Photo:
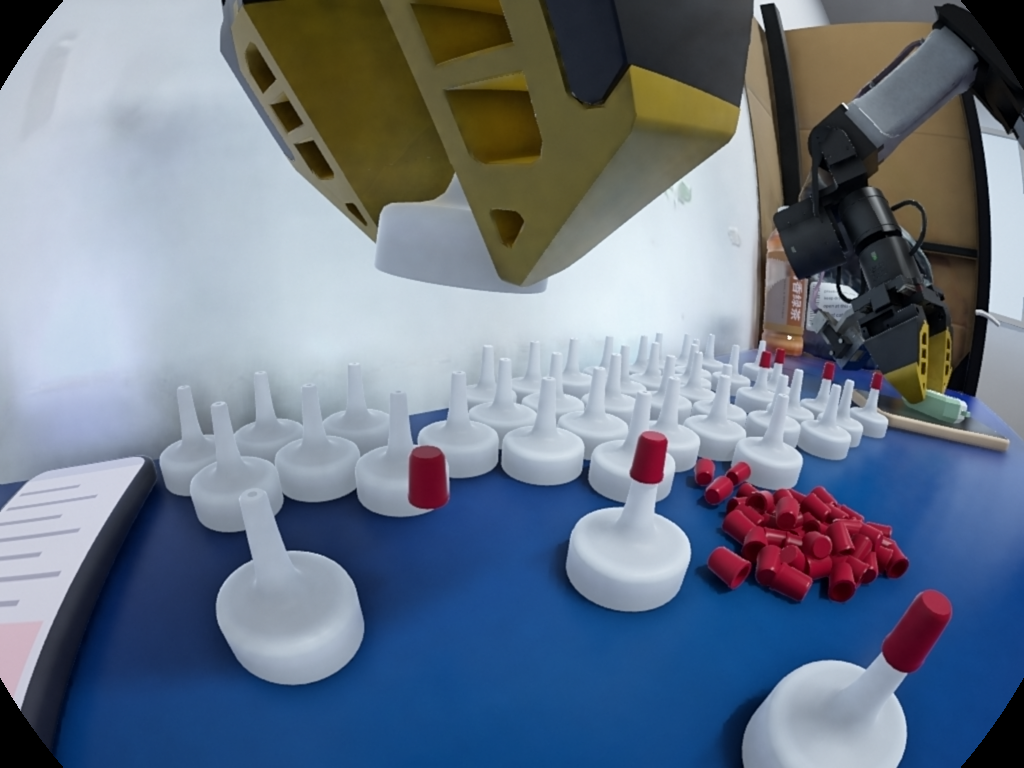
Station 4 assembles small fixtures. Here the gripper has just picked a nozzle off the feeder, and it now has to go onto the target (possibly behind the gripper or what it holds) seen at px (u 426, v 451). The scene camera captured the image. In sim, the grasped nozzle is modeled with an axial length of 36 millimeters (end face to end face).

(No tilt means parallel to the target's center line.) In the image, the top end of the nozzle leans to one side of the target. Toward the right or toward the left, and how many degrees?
Toward the right, 6°
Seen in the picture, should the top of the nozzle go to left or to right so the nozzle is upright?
left
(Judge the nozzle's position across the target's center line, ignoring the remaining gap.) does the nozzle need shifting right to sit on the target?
no
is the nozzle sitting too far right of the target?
yes
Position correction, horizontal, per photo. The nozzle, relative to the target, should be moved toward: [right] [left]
Left
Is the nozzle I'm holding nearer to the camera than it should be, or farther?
It's farther than it should be.
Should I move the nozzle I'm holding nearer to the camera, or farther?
I should move it nearer.
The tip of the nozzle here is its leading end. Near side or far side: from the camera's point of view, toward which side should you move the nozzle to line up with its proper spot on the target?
Near side
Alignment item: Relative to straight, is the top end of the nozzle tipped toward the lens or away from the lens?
The top end is tipped 7° toward the lens.
